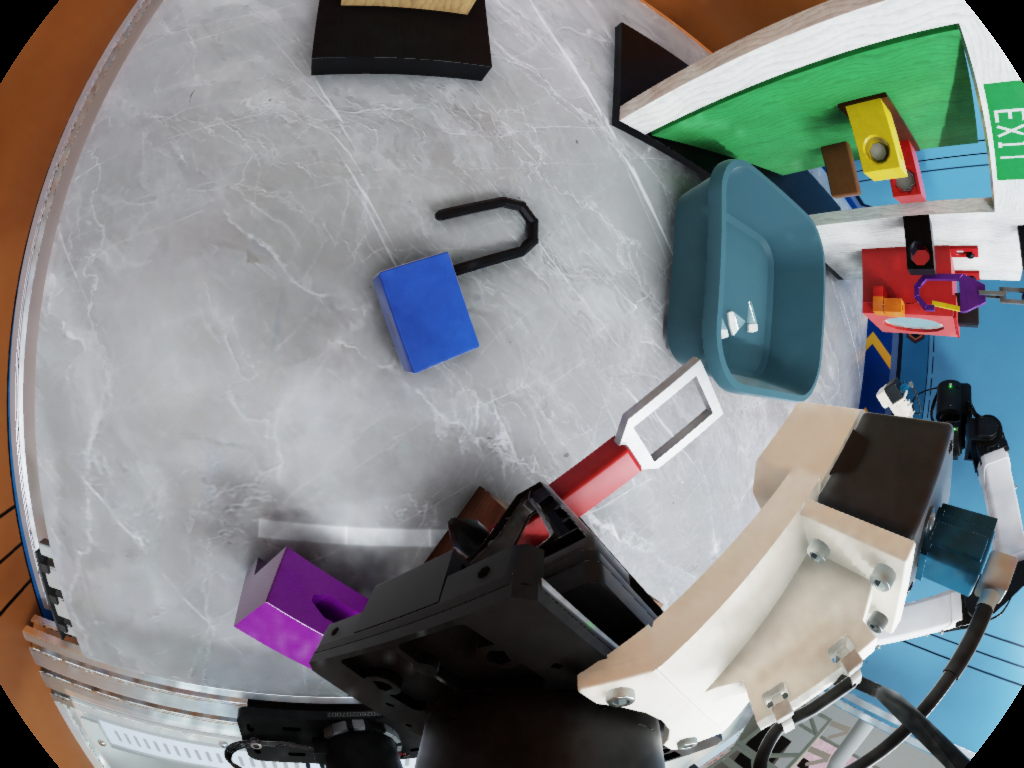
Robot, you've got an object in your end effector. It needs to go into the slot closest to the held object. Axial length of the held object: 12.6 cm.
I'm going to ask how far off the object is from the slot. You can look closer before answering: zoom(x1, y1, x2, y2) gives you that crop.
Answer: zoom(160, 120, 750, 710)
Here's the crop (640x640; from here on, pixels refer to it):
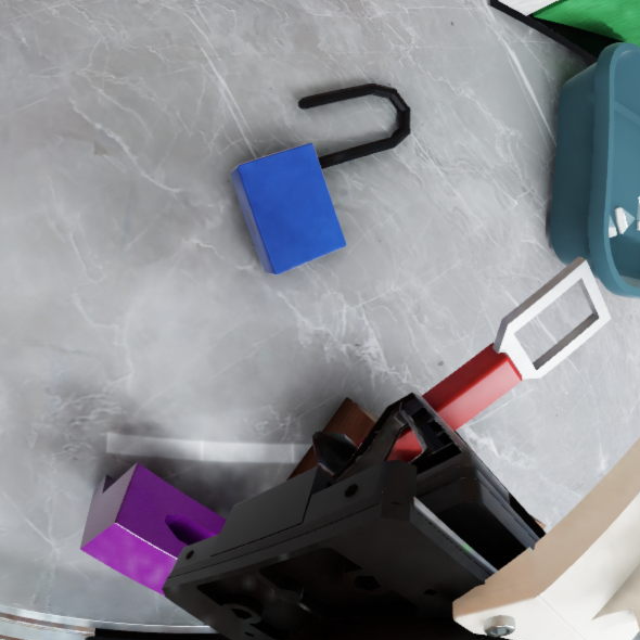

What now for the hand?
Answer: Tilt the object's back end 7° towards the camera, pivoting on its leading end. Move the object 6.6 mm up in the image. Then push it straight in.
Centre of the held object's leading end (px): [342, 478]
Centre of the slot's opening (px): [207, 542]
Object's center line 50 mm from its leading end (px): [444, 408]
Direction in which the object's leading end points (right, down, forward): [-0.79, 0.61, 0.05]
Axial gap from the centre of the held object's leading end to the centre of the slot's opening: 88.3 mm
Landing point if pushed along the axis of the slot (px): [214, 553]
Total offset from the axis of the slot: 6.6 mm
